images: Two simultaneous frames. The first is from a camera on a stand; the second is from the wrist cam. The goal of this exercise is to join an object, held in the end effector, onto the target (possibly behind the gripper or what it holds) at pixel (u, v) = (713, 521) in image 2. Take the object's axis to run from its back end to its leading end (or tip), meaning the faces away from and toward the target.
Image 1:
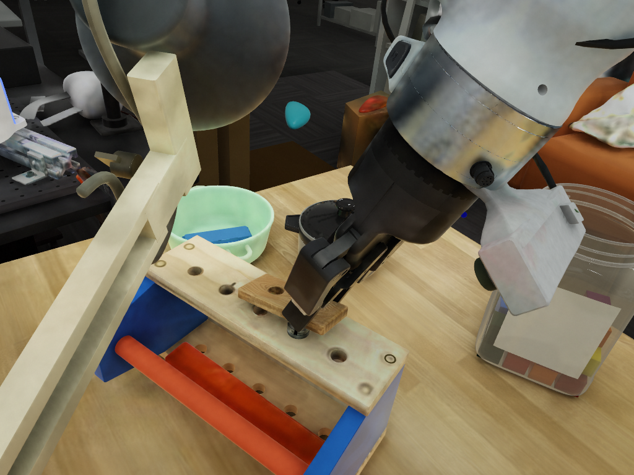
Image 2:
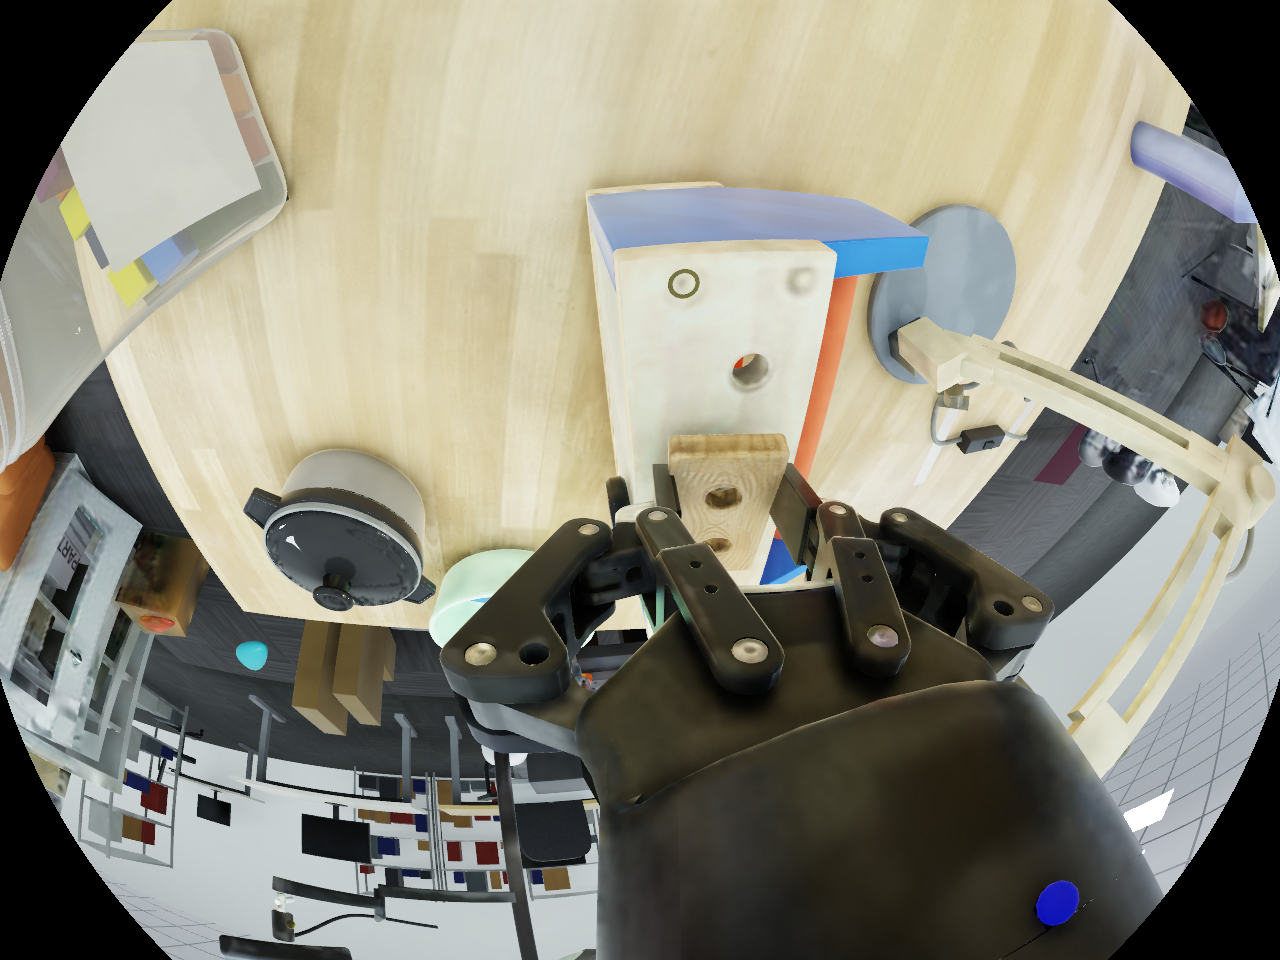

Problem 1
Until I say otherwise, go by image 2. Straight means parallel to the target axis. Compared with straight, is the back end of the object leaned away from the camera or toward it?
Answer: Away from the camera
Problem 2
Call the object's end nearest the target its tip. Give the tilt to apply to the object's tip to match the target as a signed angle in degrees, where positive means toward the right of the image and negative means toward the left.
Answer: -12°
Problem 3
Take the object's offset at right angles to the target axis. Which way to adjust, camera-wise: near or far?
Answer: Far.
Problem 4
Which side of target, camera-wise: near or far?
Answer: Near.
